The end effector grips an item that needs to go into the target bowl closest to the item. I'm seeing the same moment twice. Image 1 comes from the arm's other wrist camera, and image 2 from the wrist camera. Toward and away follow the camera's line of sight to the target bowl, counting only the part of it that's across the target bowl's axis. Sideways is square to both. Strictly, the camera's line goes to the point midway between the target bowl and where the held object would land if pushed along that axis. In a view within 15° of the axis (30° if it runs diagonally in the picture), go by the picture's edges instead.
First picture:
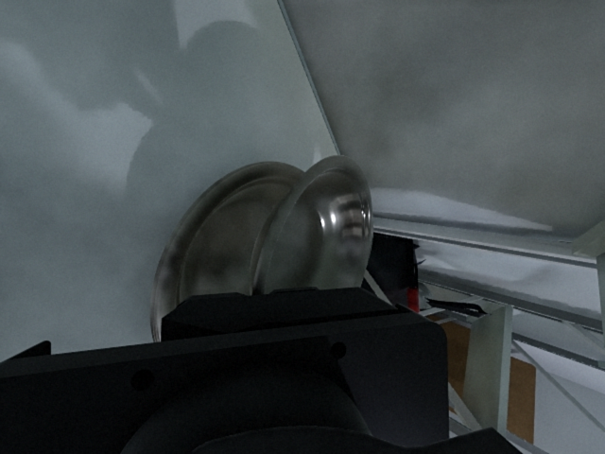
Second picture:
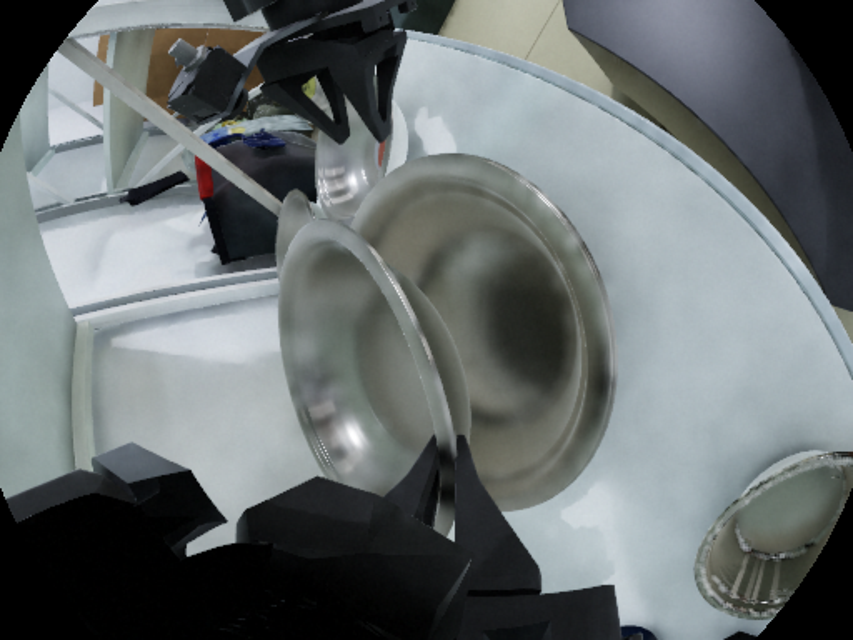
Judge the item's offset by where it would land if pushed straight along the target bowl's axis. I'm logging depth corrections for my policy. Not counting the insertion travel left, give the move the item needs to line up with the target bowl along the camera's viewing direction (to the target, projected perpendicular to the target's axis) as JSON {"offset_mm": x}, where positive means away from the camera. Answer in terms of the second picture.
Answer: {"offset_mm": -26.2}
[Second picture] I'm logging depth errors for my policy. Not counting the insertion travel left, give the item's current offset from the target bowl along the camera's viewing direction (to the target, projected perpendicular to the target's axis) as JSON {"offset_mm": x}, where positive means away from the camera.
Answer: {"offset_mm": 26.2}
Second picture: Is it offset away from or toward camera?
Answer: Away
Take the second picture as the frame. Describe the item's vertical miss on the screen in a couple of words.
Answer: Too far down
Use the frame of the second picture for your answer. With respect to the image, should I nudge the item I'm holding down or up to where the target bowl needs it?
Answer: up
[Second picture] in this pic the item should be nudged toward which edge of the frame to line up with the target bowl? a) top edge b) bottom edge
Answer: a
